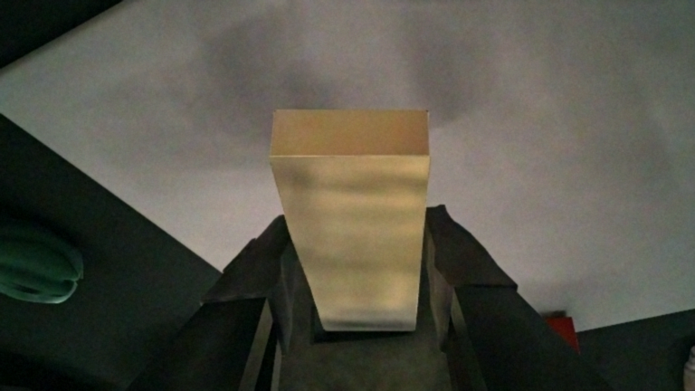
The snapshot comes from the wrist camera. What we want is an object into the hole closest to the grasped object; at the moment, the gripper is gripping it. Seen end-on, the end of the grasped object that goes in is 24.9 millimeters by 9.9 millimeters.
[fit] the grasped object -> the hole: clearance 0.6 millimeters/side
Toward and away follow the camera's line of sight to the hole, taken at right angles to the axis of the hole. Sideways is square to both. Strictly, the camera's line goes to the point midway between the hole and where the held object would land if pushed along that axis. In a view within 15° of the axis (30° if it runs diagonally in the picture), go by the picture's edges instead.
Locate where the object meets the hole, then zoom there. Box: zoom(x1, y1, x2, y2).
zoom(130, 40, 450, 360)
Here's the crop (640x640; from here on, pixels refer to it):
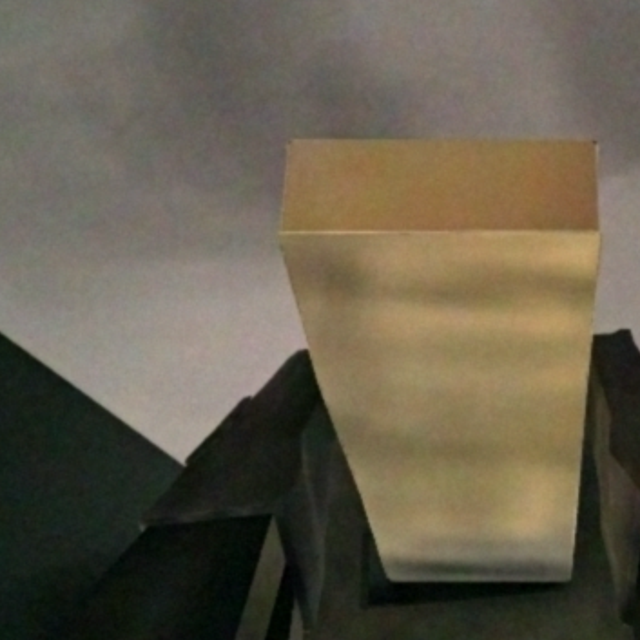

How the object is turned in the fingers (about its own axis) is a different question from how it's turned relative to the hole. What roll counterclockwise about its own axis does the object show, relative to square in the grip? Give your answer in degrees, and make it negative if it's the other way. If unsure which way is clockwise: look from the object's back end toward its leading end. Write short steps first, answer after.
Across its leading end, its midline runs from (389, 547) to (570, 547)
Square in the fingers, that would run from (389, 550) to (570, 544)
So it's rolled about 2° clockwise
So: -2

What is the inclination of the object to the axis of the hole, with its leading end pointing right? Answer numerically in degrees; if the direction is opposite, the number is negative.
-7

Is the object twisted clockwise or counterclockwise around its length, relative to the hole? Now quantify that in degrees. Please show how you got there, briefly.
Across its leading end, its midline runs from (389, 547) to (570, 547)
Matched to the hole, that would run from (389, 551) to (570, 544)
So it's rolled about 2° clockwise
So: Clockwise, 2 degrees

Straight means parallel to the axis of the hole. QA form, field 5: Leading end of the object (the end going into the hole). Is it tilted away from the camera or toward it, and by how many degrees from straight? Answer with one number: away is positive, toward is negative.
7°

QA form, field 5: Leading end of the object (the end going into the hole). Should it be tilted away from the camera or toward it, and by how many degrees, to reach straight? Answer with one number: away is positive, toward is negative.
-7°
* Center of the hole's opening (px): (460, 559)
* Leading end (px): (479, 547)
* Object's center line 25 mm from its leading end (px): (471, 466)
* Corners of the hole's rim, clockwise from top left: (369, 533), (551, 513), (556, 587), (367, 606)
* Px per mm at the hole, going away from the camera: 6.5
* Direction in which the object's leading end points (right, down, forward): [0.07, 0.54, 0.84]
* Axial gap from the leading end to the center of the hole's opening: 2.8 mm
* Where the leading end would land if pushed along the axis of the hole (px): (483, 556)
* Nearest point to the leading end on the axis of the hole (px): (455, 550)
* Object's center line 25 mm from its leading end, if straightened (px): (439, 454)
